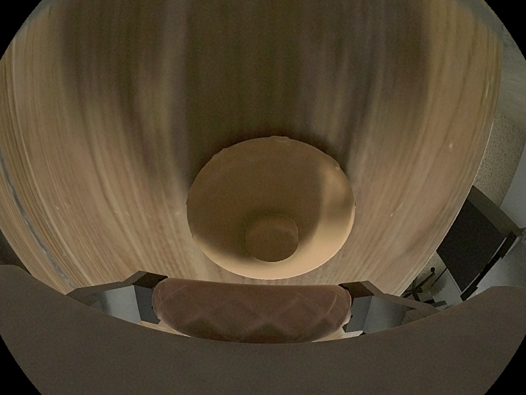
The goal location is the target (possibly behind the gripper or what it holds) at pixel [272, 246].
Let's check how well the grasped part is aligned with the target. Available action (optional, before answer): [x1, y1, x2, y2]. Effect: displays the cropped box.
[150, 115, 430, 395]
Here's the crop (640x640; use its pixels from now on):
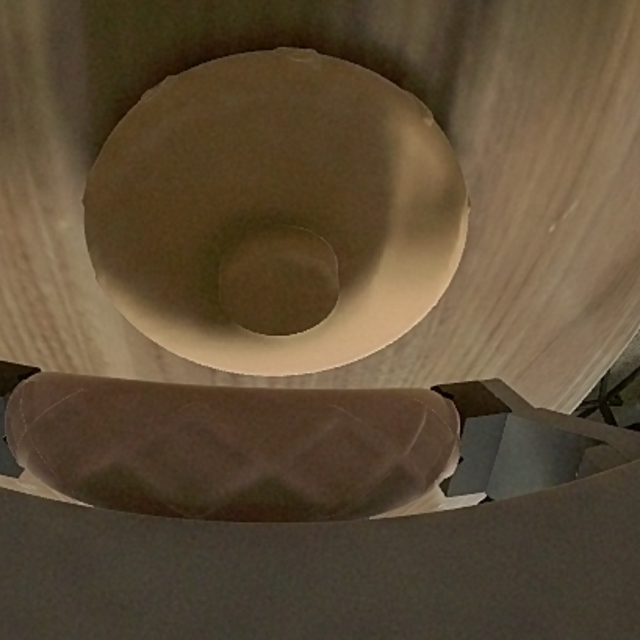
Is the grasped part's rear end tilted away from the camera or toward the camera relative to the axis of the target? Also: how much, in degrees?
Away, 32 degrees
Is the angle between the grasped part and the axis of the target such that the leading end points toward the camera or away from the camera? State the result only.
Toward
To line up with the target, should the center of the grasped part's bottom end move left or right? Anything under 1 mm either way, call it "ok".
Right
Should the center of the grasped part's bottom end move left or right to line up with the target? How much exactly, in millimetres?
Right, 8.4 mm
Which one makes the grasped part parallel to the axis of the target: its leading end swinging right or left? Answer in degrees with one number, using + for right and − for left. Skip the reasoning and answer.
-1
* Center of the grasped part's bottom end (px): (234, 391)
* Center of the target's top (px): (279, 300)
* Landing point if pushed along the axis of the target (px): (239, 300)
